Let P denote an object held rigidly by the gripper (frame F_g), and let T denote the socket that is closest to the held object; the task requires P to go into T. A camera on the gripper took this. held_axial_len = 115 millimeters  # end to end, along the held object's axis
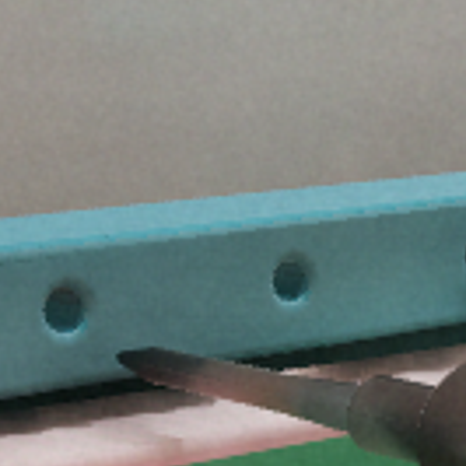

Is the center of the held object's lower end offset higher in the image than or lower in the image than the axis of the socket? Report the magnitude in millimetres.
2.0 mm lower
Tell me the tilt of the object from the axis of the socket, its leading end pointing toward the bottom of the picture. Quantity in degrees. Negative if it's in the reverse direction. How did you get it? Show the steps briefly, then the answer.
Leading end at [121, 357]
20 mm back along its center line: [366, 411]
If it were straight, that would be at [368, 402]
The difference has a component of 9.1 px toward the bottom of the picture
At about 19.81 px/mm, that's 9.1 / 19.81 = 0.5 mm
Its tail end leans asin(0.5 / 20) = 1° that way, so its leading end points toward the top of the picture
Answer: -1
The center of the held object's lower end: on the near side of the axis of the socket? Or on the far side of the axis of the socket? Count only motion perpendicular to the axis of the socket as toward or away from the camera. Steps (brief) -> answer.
Leading end at [121, 357], socket at [68, 310]
Gap along the axis ≈ 1.3 mm
Pushed straight in, it lands at [106, 354]
Its miss has a component of 46.2 px to the far side
Scale that way ≈ 16.11 px/mm
Offset = 46.2 / 16.11 = 2.9 mm
Answer: Far side
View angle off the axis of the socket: 35°
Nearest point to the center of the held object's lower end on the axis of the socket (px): [82, 313]
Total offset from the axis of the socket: 3.5 mm
